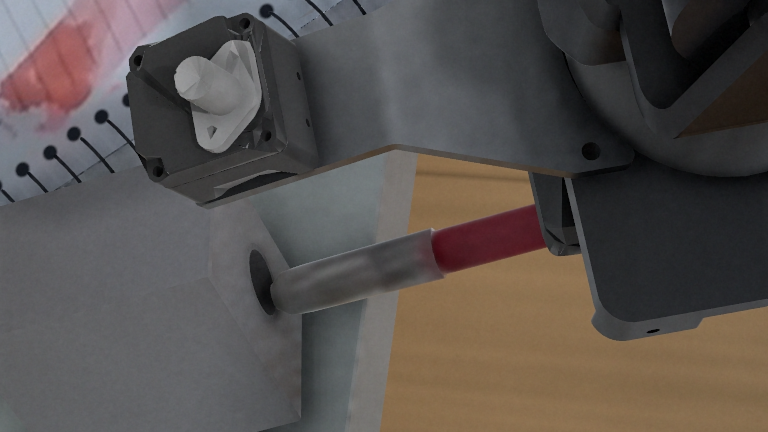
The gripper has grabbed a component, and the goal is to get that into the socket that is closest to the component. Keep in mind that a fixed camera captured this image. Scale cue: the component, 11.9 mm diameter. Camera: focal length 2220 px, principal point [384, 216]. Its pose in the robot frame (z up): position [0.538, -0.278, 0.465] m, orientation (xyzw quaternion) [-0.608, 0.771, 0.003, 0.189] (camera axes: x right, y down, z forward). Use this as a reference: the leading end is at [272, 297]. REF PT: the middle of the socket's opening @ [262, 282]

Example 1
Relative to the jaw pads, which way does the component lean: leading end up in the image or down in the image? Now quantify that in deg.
0 deg

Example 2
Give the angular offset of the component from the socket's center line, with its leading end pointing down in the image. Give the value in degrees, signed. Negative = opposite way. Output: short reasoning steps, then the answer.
Leading end at [272, 297]
50 mm back along its center line: [477, 242]
If it were straight, that would be at [476, 241]
The difference has a component of 0.8 px down in the image
At about 4.41 px/mm, that's 0.8 / 4.41 = 0.2 mm
Its back end leans asin(0.2 / 50) = 0° that way
Answer: 0

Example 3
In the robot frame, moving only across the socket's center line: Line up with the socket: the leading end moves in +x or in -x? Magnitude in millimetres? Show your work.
Move down in the image ≈ -4.0 mm, along [-0.96, 0.00, -0.28]
Move away from the camera ≈ -2.4 mm, along [0.28, 0.00, -0.96]
x: -4.0 × -0.96 + -2.4 × 0.28 = 3.2 mm
Answer: 3.2 mm +x

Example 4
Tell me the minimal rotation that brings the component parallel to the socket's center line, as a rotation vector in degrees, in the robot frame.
[0, 0, 0]

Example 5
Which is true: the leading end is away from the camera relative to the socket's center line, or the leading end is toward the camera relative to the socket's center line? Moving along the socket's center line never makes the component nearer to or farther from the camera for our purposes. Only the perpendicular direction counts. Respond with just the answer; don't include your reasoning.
Away

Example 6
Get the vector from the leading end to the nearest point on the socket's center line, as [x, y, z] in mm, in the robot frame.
[3.2, 0.0, 3.4]

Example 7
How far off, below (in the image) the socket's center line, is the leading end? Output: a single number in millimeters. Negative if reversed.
4.0

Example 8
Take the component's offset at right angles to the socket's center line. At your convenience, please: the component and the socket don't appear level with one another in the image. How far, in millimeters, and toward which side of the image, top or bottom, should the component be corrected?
Toward the top, 4.0 mm

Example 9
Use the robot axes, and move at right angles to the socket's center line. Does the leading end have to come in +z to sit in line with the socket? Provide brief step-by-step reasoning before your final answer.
Move down in the image ≈ -4.0 mm, along [-0.96, 0.00, -0.28]
Move away from the camera ≈ -2.4 mm, along [0.28, 0.00, -0.96]
z: -4.0 × -0.28 + -2.4 × -0.96 = 3.4 mm
Answer: Yes
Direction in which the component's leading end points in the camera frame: [-0.94, 0.26, 0.23]

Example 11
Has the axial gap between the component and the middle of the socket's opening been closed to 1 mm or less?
Yes
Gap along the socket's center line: 0.7 mm
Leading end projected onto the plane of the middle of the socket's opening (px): [270, 298]
